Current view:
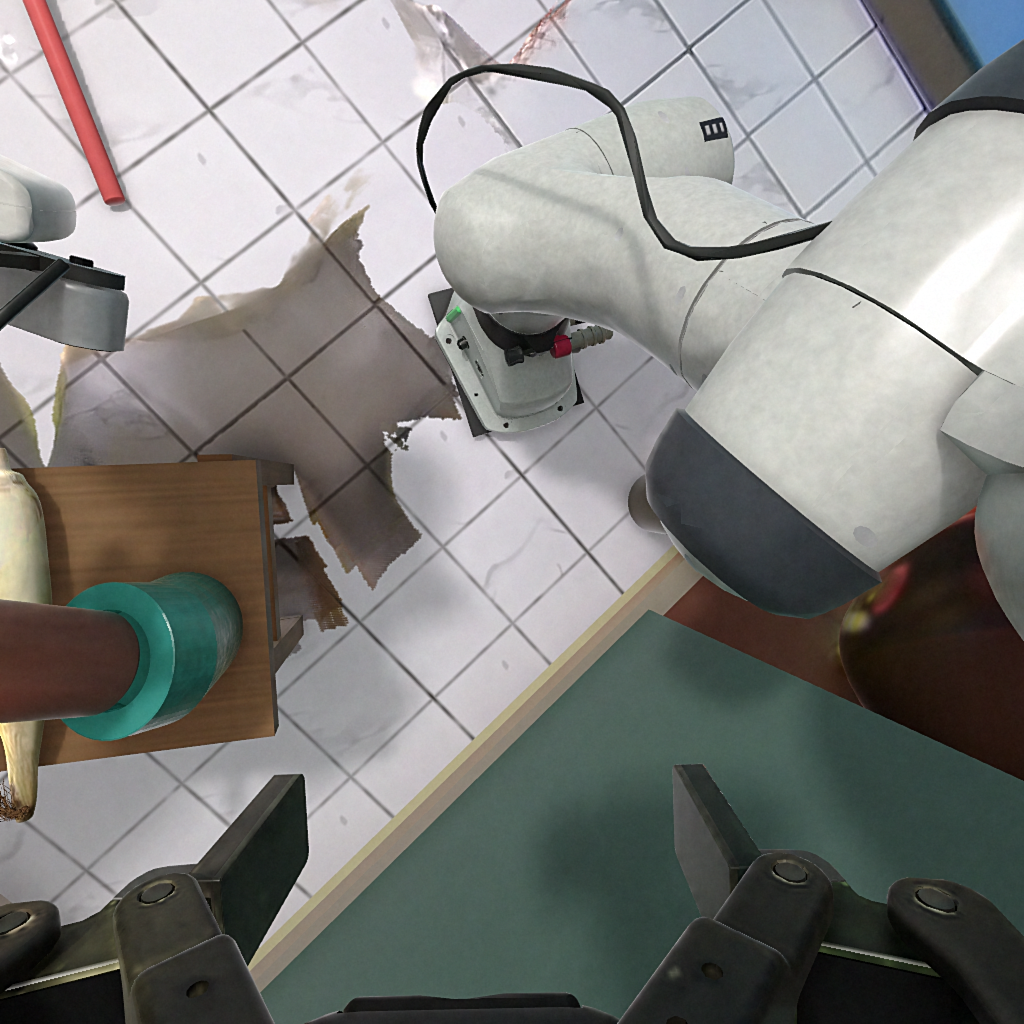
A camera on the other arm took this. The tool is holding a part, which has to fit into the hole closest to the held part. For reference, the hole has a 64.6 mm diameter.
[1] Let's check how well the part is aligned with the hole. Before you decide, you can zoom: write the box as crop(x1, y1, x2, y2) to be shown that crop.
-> crop(0, 540, 230, 770)
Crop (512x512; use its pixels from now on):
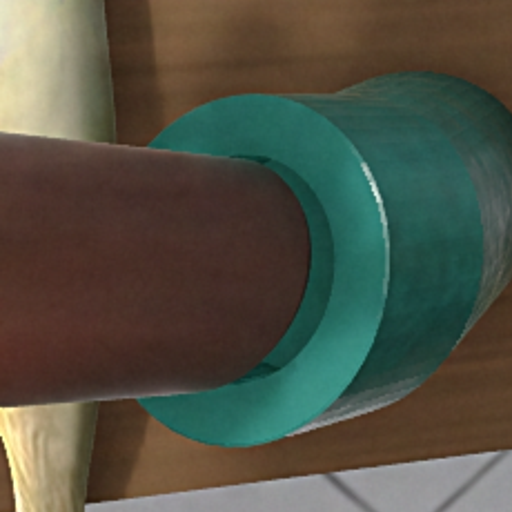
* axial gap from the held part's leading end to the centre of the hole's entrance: 0.006 m
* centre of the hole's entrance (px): [238, 268]
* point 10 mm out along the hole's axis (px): [207, 272]

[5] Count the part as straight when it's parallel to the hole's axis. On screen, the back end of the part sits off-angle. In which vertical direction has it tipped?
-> Up

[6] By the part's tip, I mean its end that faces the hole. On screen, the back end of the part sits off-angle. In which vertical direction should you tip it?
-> Down
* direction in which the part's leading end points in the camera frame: [0.23, 0.25, 0.94]
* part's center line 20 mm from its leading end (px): [156, 272]
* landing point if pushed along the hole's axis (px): [239, 270]
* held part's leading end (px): [221, 272]
